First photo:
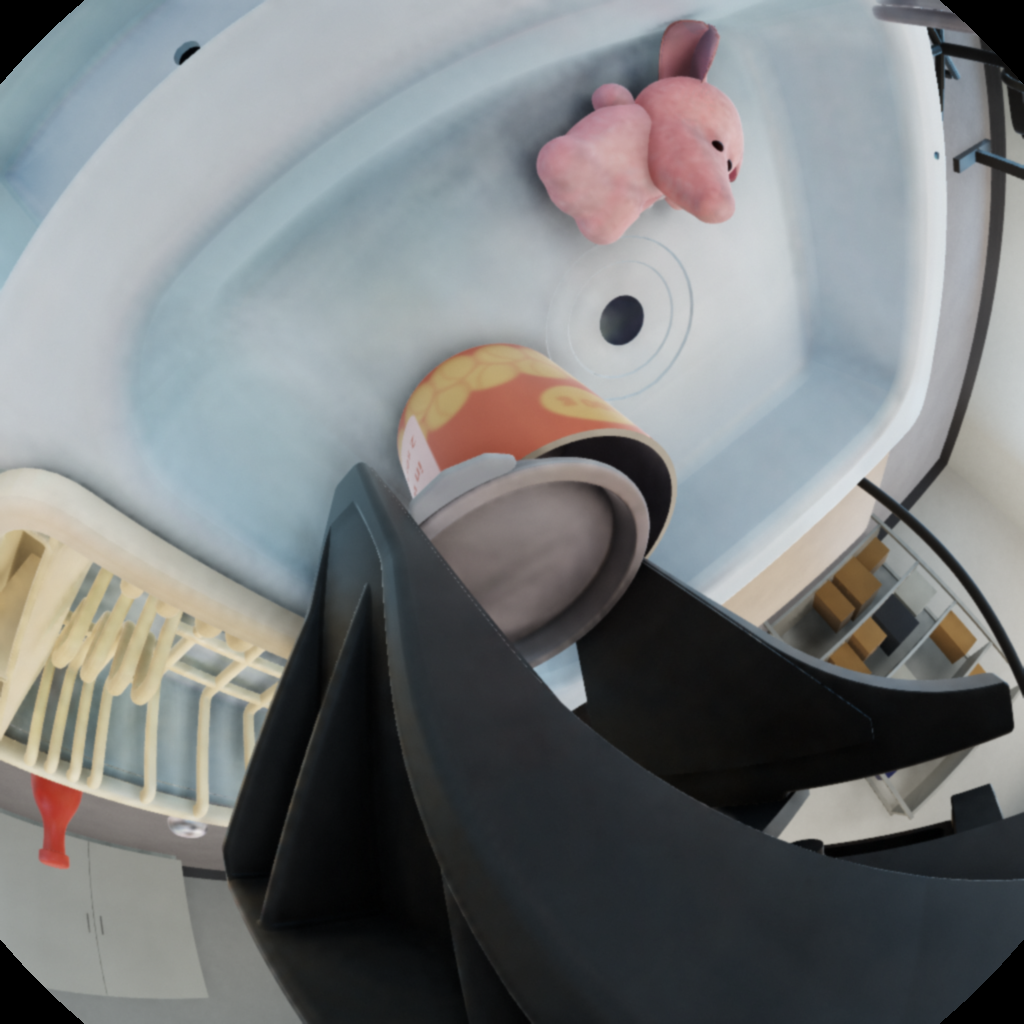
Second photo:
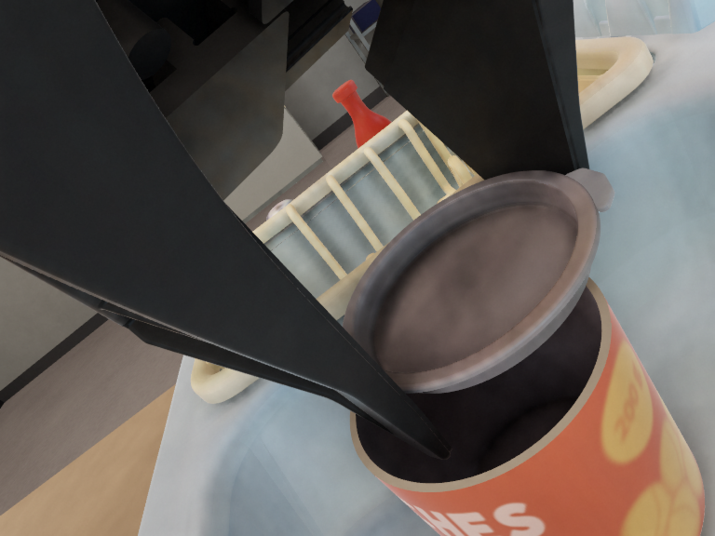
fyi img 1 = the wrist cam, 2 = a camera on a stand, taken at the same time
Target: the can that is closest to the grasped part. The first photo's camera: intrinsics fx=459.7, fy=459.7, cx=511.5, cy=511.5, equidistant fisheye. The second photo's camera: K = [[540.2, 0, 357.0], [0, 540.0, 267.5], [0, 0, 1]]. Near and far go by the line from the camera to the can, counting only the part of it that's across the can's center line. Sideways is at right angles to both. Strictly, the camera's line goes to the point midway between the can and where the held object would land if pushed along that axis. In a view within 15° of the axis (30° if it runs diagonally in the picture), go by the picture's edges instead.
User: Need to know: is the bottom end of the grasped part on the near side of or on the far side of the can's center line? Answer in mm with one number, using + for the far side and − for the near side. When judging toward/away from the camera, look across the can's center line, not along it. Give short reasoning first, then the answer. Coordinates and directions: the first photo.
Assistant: The first photo: leading end at (502, 572), can at (570, 544)
The second photo: leading end at (471, 290), can at (465, 358)
Let g be the gap along the axis, d the offset away from the first photo's camera, and s the offset to the right in the first photo
s ≈ -16.4 mm
In the first photo it looks -3.2 mm out along the axis: 0.8 g + 0.59 d + 0.06 s = -3.2
In the second photo it looks 11.2 mm across the axis (right is positive): -0.98 d - 0.17 s = 11.2
Solving: g = 3.6 mm, d = -8.6 mm
=> -8.6

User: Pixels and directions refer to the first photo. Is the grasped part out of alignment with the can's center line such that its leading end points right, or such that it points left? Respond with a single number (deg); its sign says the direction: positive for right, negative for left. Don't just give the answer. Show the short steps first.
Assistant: Leading end at (502, 572)
10 mm back along its center line: (523, 606)
If it were straight, that would be at (520, 606)
The difference has a component of 2.7 px right
At about 4.88 px/mm, that's 2.7 / 4.88 = 0.6 mm
Its rear end leans asin(0.6 / 10) = 3° that way, so its leading end points left
=> -3

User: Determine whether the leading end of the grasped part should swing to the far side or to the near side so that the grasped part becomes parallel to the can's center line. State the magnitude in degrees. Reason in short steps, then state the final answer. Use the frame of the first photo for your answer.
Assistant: If it were straight, the grasped part would be seen about 52° from end-on
It's seen about 53° from end-on
Its rear end leans 53 - 52 = 1° to the far side, so its leading end points to the near side
=> 1° to the far side
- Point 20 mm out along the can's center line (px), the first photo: (613, 606)
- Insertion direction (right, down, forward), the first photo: [-0.38, -0.61, 0.69]
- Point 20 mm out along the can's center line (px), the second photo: (415, 295)
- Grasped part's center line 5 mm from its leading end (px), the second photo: (460, 277)
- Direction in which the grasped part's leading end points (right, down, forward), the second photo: [0.61, 0.67, 0.44]
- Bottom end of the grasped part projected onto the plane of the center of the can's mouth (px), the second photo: (478, 300)
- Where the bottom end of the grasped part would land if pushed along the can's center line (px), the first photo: (497, 561)

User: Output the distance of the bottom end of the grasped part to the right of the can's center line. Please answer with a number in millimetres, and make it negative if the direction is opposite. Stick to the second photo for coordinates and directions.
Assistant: +10.4

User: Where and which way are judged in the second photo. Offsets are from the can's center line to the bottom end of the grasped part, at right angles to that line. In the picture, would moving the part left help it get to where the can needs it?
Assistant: Yes
